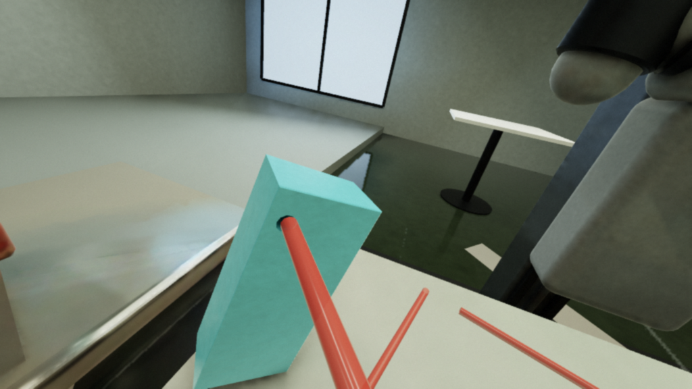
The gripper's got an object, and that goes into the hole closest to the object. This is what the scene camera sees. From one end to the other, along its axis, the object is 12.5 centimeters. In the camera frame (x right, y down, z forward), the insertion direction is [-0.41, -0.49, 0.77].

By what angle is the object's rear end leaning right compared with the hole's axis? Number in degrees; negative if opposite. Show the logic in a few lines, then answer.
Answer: Leading end at x=288, y=223
30 mm back along its center line: x=319, y=301
If it were straight, that would be at x=318, y=300
The difference has a component of 0.5 px right
At about 4.53 px/mm, that's 0.5 / 4.53 = 0.1 mm
Its rear end leans asin(0.1 / 30) = 0° that way
Answer: 0

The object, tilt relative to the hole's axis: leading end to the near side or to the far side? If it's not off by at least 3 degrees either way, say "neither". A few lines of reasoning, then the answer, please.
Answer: If it were straight, the object would be seen about 39° from end-on
It's seen about 40° from end-on
Its rear end leans 40 - 39 = 1° to the far side, so its leading end points to the near side
Answer: neither

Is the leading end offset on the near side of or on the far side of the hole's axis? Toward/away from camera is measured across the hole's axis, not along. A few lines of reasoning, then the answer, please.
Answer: Leading end at x=288, y=223, hole at x=286, y=223
Gap along the axis ≈ 3.3 mm
Pushed straight in, it lands at x=286, y=218
Its miss has a component of 5.2 px to the near side
Scale that way ≈ 2.32 px/mm
Offset = 5.2 / 2.32 = 2.2 mm
Answer: near side
